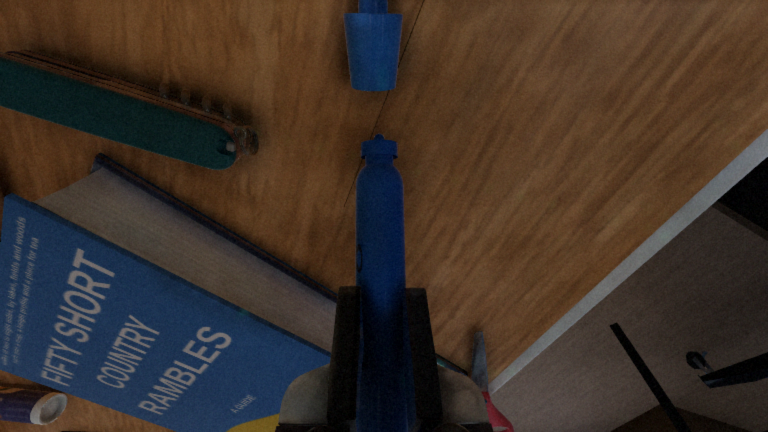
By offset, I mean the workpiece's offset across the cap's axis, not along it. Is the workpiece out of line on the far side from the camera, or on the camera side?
On the camera side, 7 mm.
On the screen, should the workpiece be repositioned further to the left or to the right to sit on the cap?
It should be repositioned further to the left.
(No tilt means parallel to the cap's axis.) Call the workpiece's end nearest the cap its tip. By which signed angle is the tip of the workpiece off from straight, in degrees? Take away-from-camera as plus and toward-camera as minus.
+32°
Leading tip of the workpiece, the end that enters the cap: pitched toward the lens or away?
Away
